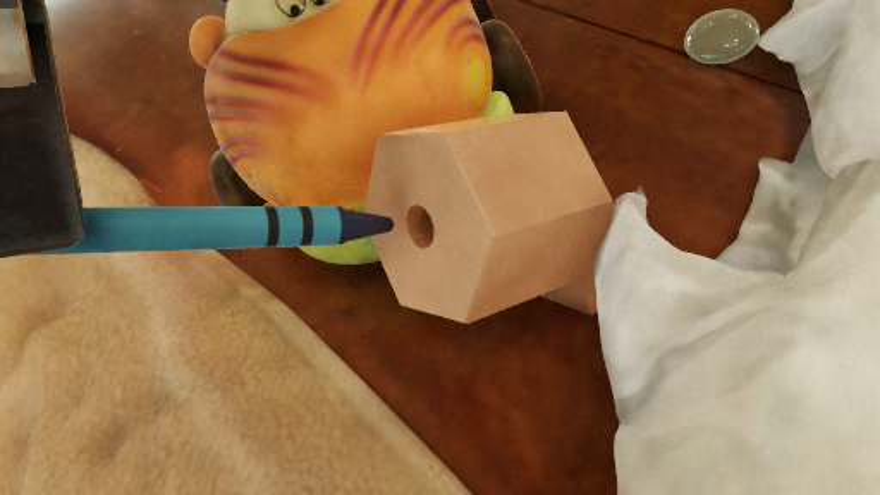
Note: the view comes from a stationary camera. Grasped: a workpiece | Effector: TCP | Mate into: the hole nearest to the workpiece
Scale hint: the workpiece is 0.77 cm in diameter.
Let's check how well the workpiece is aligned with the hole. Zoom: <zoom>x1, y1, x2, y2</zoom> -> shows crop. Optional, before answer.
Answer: <zoom>240, 80, 520, 360</zoom>
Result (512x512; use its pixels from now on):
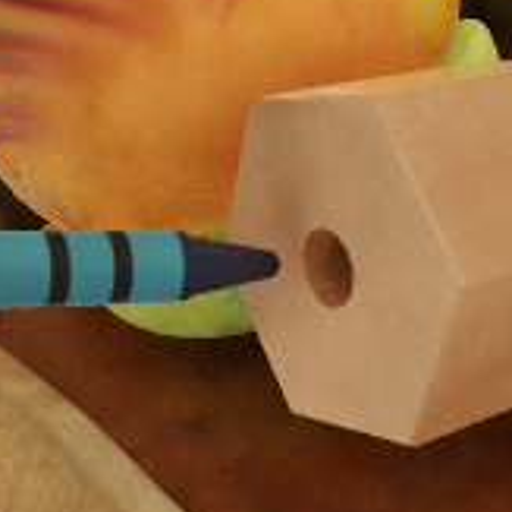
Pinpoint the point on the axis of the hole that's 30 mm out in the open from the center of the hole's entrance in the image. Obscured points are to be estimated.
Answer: (81, 335)
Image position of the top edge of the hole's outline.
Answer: (317, 228)
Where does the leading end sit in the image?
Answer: (277, 264)
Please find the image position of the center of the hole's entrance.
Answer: (327, 268)
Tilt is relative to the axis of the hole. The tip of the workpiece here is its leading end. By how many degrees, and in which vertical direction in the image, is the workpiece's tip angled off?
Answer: 12° down
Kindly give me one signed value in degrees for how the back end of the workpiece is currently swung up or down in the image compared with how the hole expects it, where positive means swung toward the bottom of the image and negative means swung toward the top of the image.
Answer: -12°
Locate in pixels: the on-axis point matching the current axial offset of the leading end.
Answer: (311, 273)
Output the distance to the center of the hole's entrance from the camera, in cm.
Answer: 14.3 cm
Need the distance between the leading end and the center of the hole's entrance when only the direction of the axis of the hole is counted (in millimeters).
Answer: 2
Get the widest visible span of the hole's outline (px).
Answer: 83
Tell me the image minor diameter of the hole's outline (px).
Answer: 47
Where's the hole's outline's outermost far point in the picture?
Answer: (304, 274)
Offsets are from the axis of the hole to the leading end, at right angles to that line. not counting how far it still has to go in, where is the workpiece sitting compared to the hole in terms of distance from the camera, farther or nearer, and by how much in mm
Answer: farther, 6 mm
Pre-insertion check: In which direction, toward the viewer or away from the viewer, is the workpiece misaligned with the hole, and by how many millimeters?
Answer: Away from the viewer, 6 mm
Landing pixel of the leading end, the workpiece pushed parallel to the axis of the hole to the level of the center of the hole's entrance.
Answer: (293, 260)
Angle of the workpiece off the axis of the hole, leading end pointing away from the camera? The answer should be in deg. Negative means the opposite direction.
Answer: -9
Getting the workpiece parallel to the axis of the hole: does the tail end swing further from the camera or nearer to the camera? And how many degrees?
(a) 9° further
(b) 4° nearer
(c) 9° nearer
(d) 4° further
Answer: c
